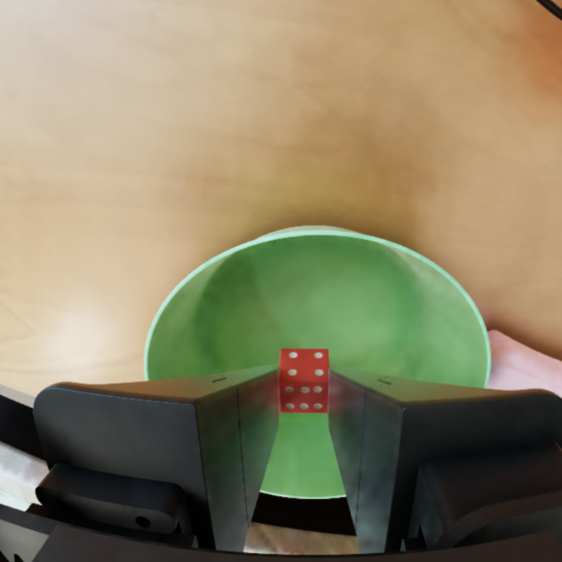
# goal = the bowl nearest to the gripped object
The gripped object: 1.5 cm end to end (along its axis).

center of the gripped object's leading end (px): [304, 364]
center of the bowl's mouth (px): [318, 397]
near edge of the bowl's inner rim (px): [316, 233]
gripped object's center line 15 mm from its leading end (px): [303, 399]
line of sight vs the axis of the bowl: 42°
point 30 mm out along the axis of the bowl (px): [322, 465]
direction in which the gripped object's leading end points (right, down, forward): [-0.02, -0.44, 0.90]
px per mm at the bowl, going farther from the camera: 2.2
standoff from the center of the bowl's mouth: 2 mm
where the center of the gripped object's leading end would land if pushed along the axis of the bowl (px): [304, 361]
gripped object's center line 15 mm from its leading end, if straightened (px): [304, 395]

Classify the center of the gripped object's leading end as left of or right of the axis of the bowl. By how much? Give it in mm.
left, 4 mm

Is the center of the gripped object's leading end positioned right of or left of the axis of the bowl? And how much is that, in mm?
left, 4 mm

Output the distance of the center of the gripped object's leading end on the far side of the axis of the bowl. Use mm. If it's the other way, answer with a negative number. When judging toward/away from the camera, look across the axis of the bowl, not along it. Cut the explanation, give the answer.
-16

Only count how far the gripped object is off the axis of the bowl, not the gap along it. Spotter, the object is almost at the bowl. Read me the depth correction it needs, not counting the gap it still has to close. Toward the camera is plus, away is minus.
-16 mm

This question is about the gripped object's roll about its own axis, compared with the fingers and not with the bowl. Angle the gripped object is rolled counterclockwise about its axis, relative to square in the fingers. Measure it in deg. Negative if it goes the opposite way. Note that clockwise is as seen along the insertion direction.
0

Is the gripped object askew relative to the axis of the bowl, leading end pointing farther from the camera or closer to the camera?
closer

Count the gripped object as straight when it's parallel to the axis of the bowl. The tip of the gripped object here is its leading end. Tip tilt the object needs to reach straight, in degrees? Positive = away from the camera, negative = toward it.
+6°
